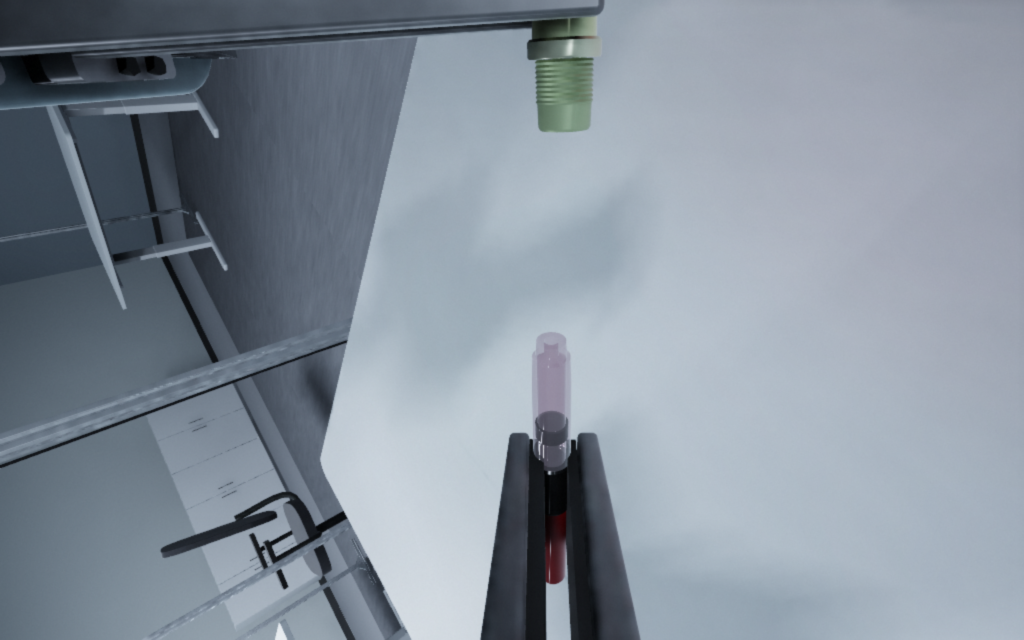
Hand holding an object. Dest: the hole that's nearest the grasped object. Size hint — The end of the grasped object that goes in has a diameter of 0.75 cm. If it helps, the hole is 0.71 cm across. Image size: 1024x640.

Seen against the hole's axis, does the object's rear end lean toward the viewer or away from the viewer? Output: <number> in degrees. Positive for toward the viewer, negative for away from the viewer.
-6
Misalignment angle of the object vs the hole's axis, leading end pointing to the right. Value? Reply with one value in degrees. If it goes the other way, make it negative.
0
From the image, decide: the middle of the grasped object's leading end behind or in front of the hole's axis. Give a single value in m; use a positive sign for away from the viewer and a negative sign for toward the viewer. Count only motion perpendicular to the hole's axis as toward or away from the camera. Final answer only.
-0.0068
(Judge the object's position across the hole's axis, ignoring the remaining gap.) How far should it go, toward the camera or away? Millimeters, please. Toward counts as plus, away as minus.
-6.8 mm
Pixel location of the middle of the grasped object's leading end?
[551, 340]
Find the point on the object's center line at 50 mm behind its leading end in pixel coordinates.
[552, 520]
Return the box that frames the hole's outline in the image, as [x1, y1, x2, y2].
[542, 127, 586, 132]
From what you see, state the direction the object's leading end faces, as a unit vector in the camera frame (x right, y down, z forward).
[-0.05, -0.84, -0.53]
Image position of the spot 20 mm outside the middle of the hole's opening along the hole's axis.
[564, 248]
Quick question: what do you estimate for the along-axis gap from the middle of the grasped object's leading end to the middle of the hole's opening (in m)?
0.0349 m
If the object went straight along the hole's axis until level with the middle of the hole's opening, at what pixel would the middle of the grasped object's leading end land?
[548, 135]
